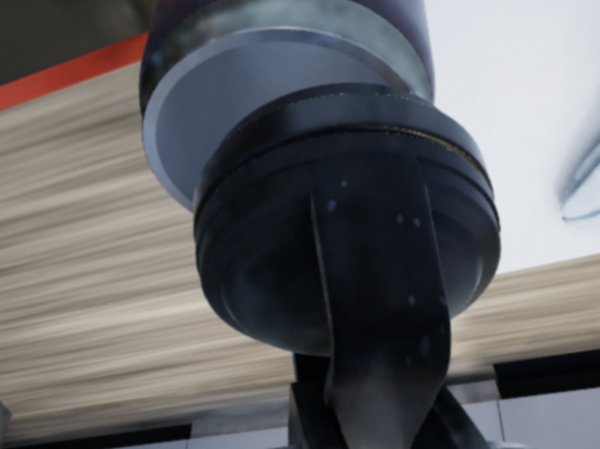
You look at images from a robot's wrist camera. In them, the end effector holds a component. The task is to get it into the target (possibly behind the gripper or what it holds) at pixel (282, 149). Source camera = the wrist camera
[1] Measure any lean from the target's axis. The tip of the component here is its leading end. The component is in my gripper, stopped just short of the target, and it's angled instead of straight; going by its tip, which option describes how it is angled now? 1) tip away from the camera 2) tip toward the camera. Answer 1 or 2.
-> 2
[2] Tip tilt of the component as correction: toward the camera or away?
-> As correction, the tip should be tilted 3° away from the camera.
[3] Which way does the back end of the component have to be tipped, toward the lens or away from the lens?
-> Toward the lens
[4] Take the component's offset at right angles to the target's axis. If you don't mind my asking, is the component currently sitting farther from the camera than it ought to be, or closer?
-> farther
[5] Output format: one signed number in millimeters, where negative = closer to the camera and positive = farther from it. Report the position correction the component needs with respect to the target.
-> -6.1
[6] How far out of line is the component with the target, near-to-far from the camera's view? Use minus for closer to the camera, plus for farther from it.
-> +6.1 mm
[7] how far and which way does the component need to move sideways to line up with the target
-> 14.7 mm left
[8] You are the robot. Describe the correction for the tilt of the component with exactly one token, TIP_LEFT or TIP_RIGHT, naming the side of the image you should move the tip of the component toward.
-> TIP_RIGHT
